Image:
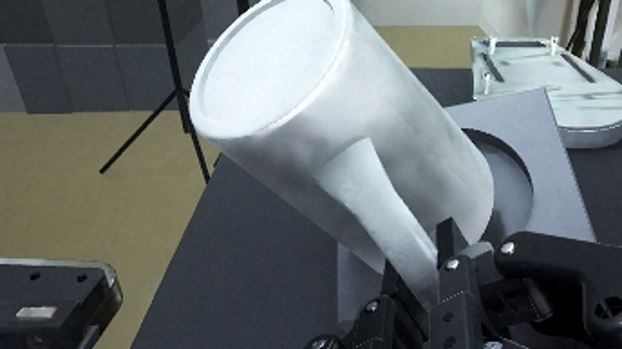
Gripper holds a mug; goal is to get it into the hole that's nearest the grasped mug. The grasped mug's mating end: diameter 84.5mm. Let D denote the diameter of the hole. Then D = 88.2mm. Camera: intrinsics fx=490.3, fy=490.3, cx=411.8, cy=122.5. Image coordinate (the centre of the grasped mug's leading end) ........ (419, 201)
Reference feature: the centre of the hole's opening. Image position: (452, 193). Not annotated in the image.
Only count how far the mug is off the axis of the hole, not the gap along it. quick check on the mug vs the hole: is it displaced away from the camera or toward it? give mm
toward the camera, 3 mm
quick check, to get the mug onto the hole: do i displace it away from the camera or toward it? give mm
away from the camera, 3 mm
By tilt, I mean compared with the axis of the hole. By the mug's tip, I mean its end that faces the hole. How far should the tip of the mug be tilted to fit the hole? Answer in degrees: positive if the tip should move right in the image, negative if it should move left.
-13°
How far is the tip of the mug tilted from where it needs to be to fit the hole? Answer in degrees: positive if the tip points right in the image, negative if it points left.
+13°
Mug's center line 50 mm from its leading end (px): (373, 157)
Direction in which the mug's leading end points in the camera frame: [0.44, 0.52, 0.73]
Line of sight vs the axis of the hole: 28°
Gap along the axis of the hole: 10 mm
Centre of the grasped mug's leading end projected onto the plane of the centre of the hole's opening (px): (423, 209)
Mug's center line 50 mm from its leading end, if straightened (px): (397, 152)
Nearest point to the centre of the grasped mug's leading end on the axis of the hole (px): (449, 184)
